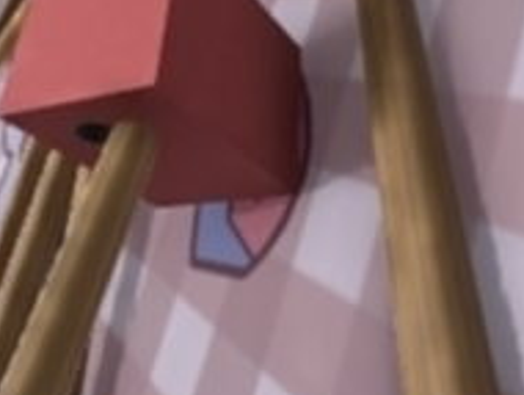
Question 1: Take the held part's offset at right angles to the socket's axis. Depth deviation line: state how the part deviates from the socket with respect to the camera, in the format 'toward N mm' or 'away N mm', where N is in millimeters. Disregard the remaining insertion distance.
toward 9 mm

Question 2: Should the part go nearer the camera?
No

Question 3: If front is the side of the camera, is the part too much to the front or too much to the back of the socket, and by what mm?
Too much to the front, 9 mm.

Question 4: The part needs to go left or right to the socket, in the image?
Left

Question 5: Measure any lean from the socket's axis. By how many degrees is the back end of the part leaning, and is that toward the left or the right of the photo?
11°, toward the left.

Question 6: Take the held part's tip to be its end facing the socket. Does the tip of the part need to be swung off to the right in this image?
No.

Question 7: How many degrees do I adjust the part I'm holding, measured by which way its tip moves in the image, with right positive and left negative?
-11°
